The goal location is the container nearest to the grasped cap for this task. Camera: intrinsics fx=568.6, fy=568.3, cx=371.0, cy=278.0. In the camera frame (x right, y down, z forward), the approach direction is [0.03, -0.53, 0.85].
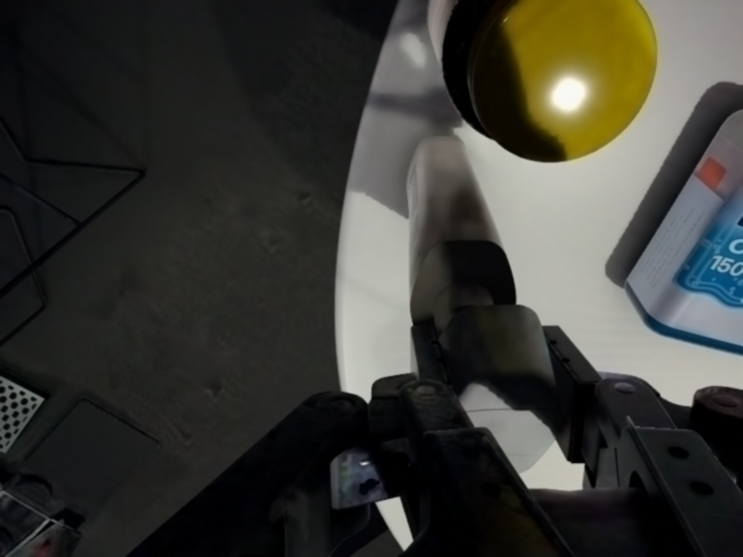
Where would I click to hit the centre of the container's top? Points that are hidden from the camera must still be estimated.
(468, 331)

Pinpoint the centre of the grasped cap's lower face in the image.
(487, 361)

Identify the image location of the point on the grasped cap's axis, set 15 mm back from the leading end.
(496, 406)

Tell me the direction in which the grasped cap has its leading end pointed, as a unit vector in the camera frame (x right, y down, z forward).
[-0.01, -0.68, 0.73]

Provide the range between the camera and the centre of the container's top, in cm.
16.5 cm

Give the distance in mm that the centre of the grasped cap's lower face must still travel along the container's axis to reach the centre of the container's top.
6.4 mm

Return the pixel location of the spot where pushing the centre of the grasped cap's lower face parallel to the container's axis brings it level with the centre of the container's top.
(484, 346)

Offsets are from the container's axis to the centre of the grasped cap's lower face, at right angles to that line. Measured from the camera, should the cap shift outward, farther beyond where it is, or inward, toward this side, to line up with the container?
Inward

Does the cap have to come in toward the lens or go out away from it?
in

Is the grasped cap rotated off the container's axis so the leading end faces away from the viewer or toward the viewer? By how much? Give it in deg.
11° toward
